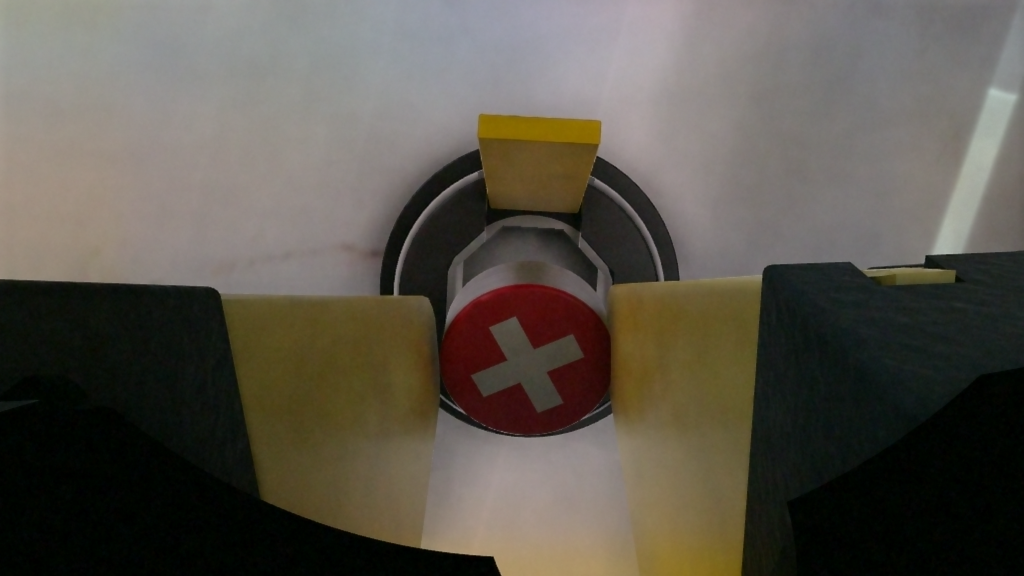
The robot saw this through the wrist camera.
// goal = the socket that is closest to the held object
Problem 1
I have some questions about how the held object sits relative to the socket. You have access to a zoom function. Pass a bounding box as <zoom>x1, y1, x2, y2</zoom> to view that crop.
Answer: <zoom>350, 130, 720, 500</zoom>
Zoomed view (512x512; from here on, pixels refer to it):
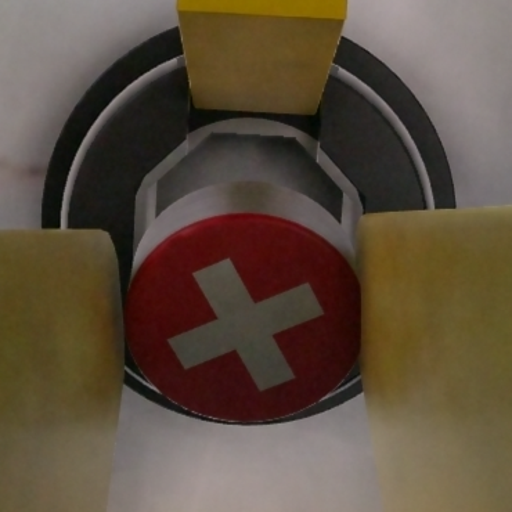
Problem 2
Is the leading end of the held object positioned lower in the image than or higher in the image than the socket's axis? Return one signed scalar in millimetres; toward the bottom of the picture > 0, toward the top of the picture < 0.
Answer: 0
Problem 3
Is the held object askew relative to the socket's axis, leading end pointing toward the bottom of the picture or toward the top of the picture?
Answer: Up
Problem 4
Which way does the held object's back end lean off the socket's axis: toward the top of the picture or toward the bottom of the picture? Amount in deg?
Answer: Down, 20°
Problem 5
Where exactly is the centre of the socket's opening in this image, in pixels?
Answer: [246, 254]
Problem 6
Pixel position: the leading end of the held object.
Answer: [245, 282]
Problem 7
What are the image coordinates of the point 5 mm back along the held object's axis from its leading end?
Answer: [245, 309]
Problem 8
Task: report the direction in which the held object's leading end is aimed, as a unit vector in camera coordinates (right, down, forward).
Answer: [0.02, -0.45, 0.89]
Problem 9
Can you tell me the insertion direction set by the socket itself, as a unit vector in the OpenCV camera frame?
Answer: [0.03, -0.12, 0.99]
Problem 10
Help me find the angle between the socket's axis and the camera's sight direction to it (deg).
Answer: 9°
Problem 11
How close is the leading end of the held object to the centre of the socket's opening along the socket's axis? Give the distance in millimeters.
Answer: Unclear when looking along the axis: about 14 to 27 mm. A side view would settle it.
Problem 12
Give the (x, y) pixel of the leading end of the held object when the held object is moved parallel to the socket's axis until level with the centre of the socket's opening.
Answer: [246, 254]
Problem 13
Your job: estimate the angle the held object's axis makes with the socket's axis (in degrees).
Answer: 20°
